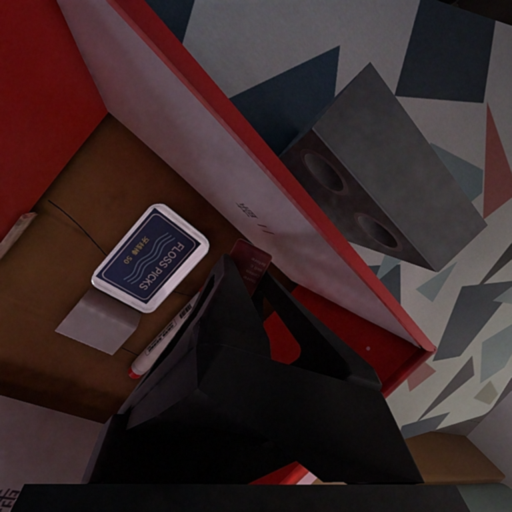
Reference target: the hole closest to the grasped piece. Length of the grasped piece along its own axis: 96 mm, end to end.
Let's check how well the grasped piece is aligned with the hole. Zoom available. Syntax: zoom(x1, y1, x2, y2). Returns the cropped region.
zoom(210, 50, 430, 270)
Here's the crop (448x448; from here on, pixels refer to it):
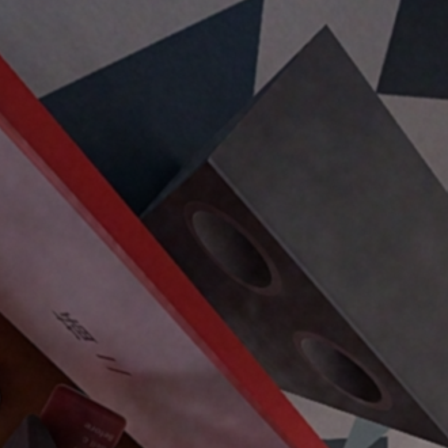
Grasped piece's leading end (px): [94, 400]
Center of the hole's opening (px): [231, 251]
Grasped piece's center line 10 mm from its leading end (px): [77, 431]
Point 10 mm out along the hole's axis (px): [204, 279]
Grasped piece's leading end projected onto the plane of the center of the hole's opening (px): [230, 251]
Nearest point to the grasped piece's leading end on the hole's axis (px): [94, 400]
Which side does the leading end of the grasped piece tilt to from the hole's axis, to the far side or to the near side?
Far side
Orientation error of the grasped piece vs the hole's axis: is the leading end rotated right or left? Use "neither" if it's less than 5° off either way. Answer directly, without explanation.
Left
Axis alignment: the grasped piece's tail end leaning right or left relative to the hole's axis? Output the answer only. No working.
Right
